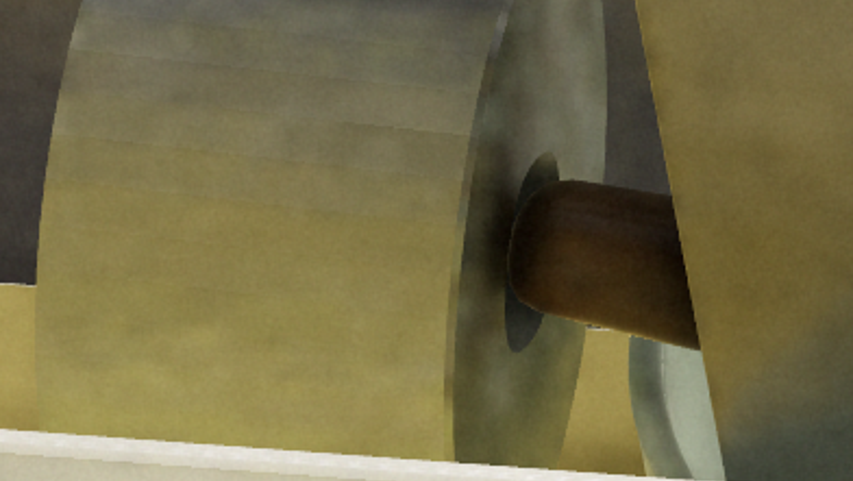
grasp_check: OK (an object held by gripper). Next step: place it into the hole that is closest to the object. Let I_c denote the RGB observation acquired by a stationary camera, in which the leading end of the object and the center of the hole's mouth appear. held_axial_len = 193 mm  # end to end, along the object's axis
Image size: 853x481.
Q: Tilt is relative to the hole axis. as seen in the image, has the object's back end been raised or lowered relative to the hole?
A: it's been lowered.
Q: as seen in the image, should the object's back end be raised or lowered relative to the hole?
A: it should be raised.
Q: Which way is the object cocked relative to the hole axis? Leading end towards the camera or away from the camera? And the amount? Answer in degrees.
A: towards, 2.9 degrees
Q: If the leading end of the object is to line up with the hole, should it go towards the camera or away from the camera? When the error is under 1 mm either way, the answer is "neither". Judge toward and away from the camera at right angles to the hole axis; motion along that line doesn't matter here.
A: away
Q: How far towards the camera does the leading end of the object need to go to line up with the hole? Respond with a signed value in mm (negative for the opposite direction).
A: -10
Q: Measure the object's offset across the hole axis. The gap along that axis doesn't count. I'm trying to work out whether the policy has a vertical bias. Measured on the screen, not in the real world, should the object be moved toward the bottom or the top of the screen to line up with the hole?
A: Bottom
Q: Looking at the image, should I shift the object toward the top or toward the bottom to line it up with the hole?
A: Shift it toward the bottom of the image.
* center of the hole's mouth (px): (532, 251)
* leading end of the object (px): (516, 238)
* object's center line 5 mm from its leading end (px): (578, 250)
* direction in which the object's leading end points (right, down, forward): [-0.96, -0.19, 0.19]
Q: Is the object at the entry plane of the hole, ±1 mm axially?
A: yes
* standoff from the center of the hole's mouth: 1 mm
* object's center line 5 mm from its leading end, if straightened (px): (579, 245)
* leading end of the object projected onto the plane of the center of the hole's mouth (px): (509, 237)
